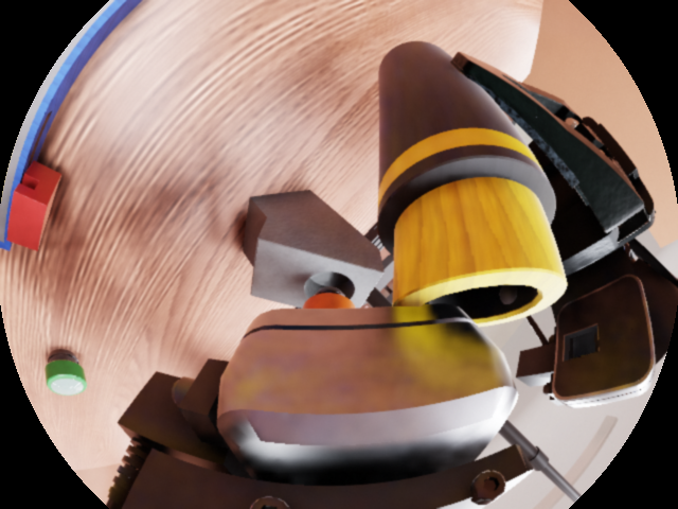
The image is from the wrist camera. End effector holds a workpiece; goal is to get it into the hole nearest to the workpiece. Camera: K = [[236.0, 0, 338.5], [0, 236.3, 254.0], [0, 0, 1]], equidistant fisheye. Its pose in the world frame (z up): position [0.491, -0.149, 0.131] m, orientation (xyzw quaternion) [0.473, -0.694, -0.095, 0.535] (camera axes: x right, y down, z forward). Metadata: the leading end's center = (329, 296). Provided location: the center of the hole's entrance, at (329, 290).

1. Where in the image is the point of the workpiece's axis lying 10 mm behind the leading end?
(329, 308)

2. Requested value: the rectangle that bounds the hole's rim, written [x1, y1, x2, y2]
[304, 271, 354, 305]

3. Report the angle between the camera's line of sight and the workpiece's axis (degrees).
43 degrees

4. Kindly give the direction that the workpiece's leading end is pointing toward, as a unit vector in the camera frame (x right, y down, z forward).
[-0.02, -0.55, 0.84]

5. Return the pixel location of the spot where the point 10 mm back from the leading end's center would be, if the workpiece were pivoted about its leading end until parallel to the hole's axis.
(329, 309)

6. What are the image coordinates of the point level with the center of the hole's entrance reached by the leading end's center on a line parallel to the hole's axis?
(329, 290)

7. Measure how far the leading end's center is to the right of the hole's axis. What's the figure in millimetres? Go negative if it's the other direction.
0

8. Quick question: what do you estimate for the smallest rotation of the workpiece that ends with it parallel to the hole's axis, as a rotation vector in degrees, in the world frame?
[-1, -5, 4]

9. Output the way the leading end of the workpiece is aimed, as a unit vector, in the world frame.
[-0.39, -0.59, -0.70]

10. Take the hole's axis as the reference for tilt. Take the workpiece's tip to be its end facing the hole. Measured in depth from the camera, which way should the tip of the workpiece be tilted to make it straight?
Toward the camera

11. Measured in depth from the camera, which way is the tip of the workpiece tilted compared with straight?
Away from the camera
